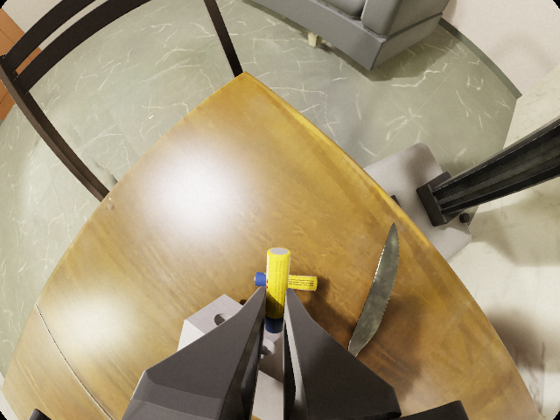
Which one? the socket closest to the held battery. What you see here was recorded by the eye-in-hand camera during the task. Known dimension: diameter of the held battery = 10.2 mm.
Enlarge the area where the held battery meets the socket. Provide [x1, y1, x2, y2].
[210, 240, 330, 360]
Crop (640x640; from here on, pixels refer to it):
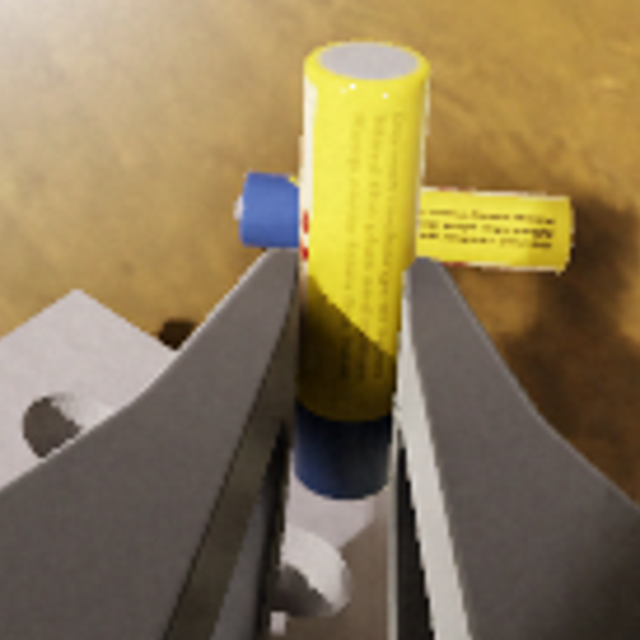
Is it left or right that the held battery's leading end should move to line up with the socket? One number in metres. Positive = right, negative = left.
-0.0001
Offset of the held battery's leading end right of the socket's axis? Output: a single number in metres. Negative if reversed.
0.0001
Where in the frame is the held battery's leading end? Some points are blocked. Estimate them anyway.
[344, 476]
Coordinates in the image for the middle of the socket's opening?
[291, 569]
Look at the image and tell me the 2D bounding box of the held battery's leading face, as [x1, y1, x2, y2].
[291, 444, 397, 510]
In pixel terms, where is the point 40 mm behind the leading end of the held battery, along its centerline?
[366, 106]
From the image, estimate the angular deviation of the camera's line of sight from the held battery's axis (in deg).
49 degrees
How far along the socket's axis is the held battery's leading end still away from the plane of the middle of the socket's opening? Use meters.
0.0145 m
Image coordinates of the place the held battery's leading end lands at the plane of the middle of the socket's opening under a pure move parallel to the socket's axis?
[292, 569]
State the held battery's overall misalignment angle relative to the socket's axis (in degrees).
19 degrees
